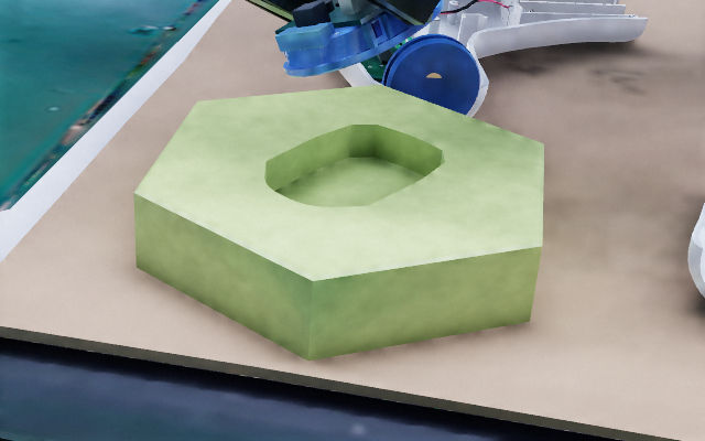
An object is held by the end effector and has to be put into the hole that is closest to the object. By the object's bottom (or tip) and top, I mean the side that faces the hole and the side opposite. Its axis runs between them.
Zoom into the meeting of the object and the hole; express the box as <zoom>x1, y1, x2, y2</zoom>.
<zoom>180, 0, 560, 380</zoom>
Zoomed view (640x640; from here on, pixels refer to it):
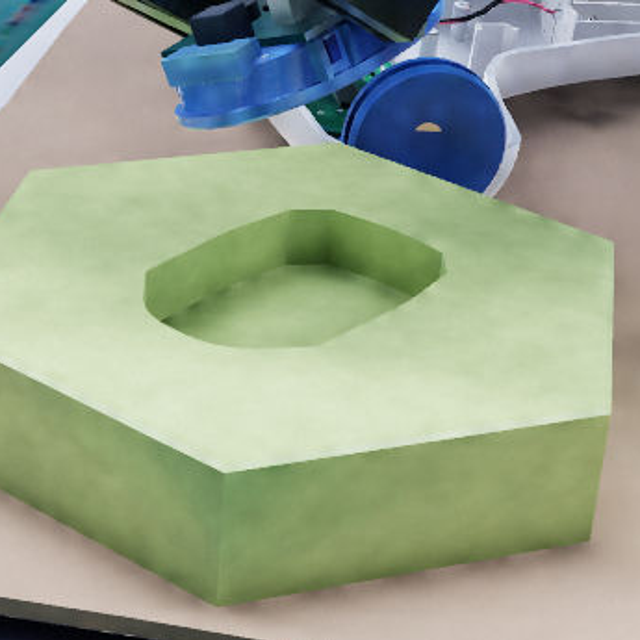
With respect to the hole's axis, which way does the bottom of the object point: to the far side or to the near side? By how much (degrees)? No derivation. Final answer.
Near side, 6°
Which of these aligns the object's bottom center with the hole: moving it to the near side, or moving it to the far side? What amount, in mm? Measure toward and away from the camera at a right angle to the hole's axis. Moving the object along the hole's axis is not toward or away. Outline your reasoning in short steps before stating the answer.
Bottom at [314, 76], hole at [291, 277]
Gap along the axis ≈ 31.8 mm
Pushed straight in, it lands at [300, 269]
Its miss has a component of 8.2 px to the far side
Scale that way ≈ 2.87 px/mm
Offset = 8.2 / 2.87 = 2.9 mm
=> Near side, 2.9 mm
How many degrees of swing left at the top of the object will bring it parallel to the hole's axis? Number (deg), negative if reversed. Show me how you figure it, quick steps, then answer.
Bottom at [314, 76]
10 mm back along its center line: [293, 12]
If it were straight, that would be at [319, 11]
The difference has a component of 25.9 px left
At about 6.89 px/mm, that's 25.9 / 6.89 = 3.8 mm
Its top leans asin(3.8 / 10) = 22° that way, so its bottom points right
=> -22
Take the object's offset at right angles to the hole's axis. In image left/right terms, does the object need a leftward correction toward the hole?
Yes
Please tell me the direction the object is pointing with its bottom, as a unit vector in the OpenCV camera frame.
[0.31, 0.88, 0.36]
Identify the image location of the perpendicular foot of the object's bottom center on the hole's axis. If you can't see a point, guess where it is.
[305, 82]
